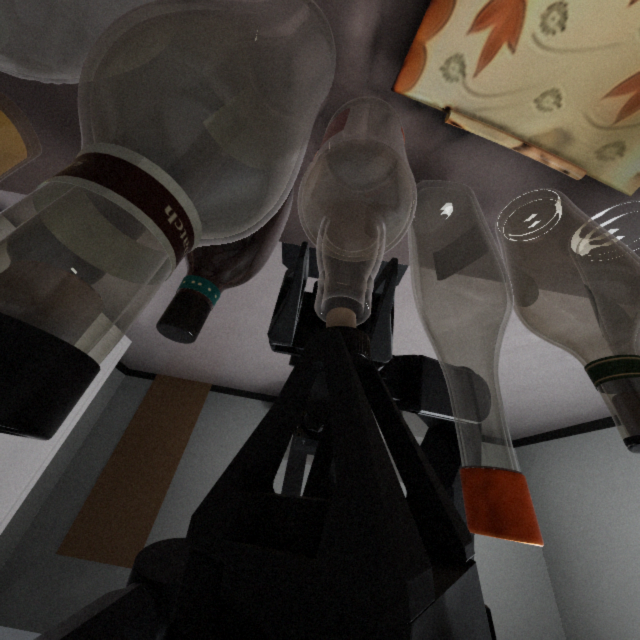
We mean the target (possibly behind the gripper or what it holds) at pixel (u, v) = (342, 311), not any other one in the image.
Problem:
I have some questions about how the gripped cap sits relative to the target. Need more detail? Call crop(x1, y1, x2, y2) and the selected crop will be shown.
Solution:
crop(300, 250, 400, 350)
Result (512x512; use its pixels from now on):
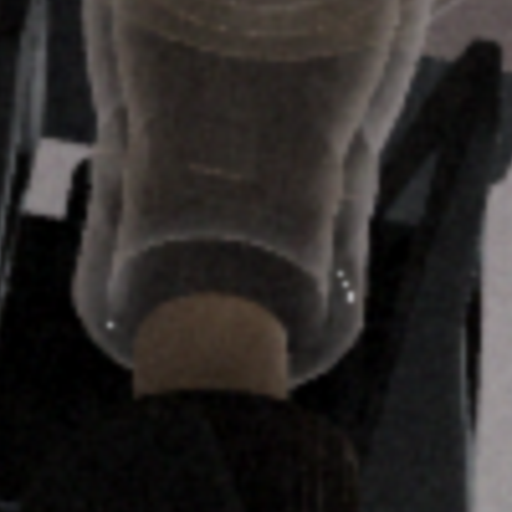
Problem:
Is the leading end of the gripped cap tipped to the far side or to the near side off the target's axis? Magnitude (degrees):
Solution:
2° to the near side
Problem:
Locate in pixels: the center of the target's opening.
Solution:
x=215, y=313
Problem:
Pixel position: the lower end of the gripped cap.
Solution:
x=211, y=334
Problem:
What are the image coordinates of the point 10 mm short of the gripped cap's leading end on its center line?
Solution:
x=209, y=418
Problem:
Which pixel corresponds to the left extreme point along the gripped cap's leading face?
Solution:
x=135, y=330
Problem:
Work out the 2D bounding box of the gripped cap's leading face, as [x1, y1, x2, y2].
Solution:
[136, 289, 286, 374]
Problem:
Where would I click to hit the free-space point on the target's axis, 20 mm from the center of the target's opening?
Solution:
x=194, y=478
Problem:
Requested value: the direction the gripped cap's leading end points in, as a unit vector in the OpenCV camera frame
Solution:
[0.06, -0.83, 0.55]
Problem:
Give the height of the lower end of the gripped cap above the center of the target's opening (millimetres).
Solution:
2.9
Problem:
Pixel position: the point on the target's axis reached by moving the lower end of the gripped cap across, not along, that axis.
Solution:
x=212, y=335
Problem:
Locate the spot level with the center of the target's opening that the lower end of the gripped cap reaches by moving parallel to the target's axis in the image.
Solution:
x=213, y=312
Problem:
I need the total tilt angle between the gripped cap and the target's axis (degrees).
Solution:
6
